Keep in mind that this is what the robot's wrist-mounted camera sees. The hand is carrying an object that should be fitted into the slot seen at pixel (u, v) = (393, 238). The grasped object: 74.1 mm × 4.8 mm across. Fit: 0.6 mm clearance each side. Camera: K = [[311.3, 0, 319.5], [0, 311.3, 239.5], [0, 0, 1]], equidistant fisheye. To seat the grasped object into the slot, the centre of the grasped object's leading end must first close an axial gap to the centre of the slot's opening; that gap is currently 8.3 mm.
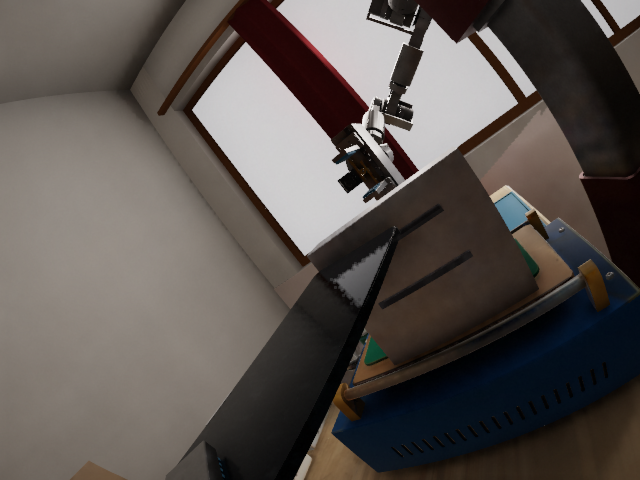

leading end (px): (355, 252)
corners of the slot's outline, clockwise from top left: (347, 264), (438, 203), (443, 210), (352, 270)
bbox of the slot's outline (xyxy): [347, 203, 443, 270]
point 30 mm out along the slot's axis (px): (389, 255)
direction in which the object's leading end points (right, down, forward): [0.38, -0.48, 0.79]
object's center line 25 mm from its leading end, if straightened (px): (347, 268)
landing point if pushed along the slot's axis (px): (358, 248)
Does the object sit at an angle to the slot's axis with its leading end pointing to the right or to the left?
right
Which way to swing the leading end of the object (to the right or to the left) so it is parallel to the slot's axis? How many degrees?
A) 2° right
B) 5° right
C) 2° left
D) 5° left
C
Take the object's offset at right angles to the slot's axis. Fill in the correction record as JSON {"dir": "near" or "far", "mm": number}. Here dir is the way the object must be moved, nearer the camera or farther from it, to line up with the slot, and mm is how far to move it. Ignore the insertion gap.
{"dir": "near", "mm": 16}
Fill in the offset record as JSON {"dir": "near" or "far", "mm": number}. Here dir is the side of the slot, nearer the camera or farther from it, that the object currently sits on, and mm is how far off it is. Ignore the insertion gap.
{"dir": "far", "mm": 16}
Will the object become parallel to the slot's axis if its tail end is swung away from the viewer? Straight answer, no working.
no
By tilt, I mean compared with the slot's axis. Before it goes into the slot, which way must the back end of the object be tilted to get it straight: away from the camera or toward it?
The back end must be tilted 12° toward the camera.
